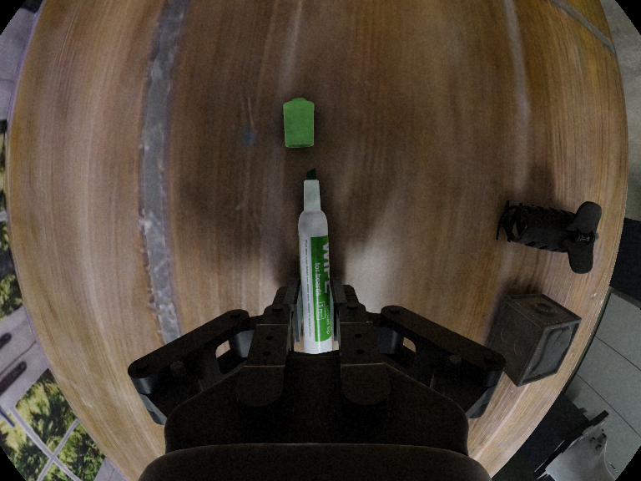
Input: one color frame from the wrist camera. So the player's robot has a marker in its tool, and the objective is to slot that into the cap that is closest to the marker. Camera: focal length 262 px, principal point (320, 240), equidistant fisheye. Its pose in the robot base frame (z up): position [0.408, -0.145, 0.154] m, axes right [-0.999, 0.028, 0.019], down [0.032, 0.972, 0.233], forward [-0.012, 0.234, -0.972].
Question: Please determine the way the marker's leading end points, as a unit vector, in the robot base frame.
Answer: [0.00, -1.00, -0.03]

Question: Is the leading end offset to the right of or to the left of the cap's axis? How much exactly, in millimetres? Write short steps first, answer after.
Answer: Leading end at (312, 168), cap at (299, 145)
Gap along the axis ≈ 12.9 mm
Pushed straight in, it lands at (311, 144)
Its miss has a component of 12.3 px to the right
Scale that way ≈ 1.84 px/mm
Offset = 12.3 / 1.84 = 6.7 mm
=> 6.7 mm right

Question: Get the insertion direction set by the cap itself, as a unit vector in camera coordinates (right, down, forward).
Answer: [-0.03, -0.97, -0.23]

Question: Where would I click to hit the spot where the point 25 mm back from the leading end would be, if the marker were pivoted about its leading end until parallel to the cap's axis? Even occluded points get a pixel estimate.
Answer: (313, 213)
